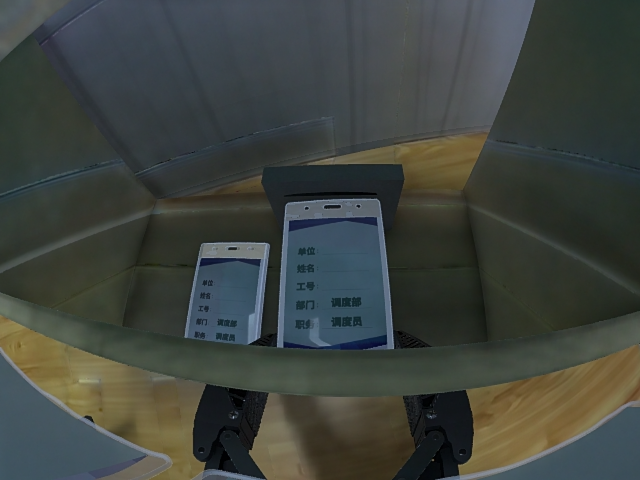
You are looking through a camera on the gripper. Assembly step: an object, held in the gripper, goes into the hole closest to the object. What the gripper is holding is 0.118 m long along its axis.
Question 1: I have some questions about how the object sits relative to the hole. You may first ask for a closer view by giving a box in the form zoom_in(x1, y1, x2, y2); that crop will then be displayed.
zoom_in(220, 140, 450, 370)
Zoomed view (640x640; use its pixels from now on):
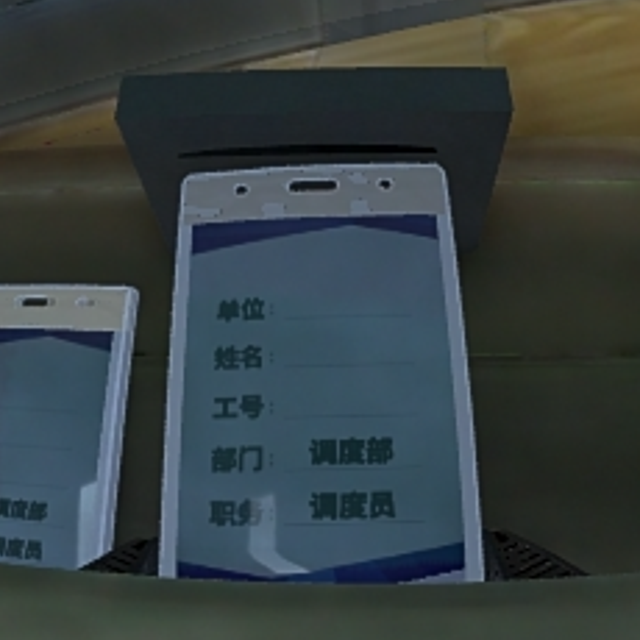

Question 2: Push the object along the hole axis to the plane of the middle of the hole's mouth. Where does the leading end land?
x=312, y=148

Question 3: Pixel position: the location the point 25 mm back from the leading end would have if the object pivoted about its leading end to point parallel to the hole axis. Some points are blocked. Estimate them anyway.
x=311, y=244

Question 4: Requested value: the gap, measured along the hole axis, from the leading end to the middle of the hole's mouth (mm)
6.4

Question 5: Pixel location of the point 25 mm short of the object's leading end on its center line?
x=314, y=243

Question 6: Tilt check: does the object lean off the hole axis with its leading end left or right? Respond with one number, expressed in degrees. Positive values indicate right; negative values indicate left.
-2

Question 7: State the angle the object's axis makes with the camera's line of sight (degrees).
54

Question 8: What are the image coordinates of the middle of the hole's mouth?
x=306, y=149

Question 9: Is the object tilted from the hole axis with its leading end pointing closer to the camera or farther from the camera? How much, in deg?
1 degree farther

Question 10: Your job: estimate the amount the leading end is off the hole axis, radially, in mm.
2.0
